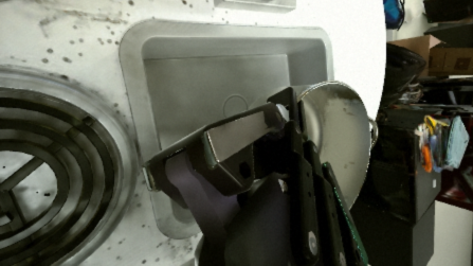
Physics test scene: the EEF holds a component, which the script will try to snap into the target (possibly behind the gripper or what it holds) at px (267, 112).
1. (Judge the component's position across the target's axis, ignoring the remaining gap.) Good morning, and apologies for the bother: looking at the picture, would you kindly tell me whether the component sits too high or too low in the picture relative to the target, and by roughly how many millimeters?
Too low, by 31.1 mm
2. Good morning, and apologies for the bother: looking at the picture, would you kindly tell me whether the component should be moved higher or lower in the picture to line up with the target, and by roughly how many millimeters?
Higher, by 31.1 mm
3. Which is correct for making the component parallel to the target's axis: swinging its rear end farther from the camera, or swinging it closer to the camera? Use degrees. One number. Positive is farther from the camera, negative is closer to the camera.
+1
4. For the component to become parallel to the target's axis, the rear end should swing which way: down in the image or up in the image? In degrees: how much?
Up, 3°
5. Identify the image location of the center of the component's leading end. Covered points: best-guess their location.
[279, 144]
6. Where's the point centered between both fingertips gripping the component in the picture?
[284, 99]
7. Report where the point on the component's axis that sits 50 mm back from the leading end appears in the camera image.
[317, 157]
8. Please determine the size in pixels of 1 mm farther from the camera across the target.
0.7
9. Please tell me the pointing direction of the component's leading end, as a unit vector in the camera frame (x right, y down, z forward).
[-0.61, -0.12, 0.78]
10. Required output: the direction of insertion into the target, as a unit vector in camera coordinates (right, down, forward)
[-0.63, -0.07, 0.77]
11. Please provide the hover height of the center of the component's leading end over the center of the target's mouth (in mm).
25.1 mm
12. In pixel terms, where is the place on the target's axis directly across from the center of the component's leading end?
[282, 114]
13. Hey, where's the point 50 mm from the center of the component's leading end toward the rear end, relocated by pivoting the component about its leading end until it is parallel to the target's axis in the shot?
[318, 154]
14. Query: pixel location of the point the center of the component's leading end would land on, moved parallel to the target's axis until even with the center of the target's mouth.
[264, 140]
